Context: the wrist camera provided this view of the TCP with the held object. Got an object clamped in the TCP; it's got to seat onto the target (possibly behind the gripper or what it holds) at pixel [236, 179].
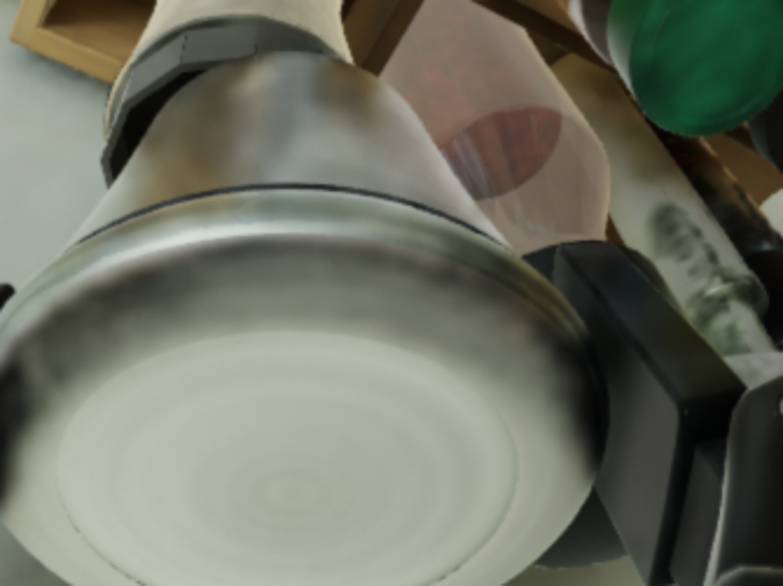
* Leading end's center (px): (286, 193)
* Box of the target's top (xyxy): [102, 57, 370, 280]
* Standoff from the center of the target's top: 3 mm
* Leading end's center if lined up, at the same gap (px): (235, 191)
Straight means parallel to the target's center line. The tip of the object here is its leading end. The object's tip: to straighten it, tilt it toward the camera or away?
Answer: Toward, by 5°.
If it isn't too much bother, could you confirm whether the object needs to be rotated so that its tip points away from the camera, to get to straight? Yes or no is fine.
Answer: No
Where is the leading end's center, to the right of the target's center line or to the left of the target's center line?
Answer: Right
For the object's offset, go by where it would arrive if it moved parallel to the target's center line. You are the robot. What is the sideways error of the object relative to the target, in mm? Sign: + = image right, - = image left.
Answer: +8 mm
